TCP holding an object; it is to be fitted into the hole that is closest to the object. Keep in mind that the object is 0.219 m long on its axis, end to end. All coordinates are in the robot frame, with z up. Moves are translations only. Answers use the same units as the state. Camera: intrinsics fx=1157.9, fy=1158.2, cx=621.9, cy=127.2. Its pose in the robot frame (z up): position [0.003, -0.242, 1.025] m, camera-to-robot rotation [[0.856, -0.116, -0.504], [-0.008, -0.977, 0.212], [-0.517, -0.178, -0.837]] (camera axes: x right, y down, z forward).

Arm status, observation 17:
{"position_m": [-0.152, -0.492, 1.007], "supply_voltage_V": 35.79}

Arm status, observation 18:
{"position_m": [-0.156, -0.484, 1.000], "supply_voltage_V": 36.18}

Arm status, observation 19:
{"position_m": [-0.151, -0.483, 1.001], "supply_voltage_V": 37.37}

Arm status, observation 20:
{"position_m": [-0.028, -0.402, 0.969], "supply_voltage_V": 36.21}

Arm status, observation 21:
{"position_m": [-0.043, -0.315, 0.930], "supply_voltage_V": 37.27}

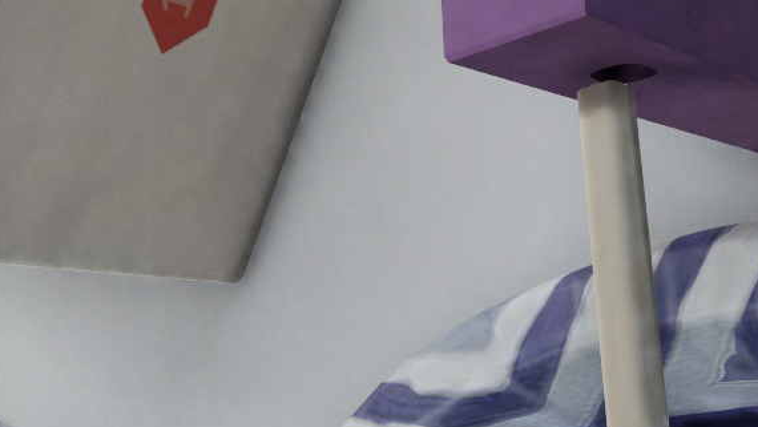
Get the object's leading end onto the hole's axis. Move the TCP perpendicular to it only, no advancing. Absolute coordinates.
[-0.043, -0.315, 0.926]
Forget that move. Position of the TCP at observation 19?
[-0.151, -0.483, 1.001]
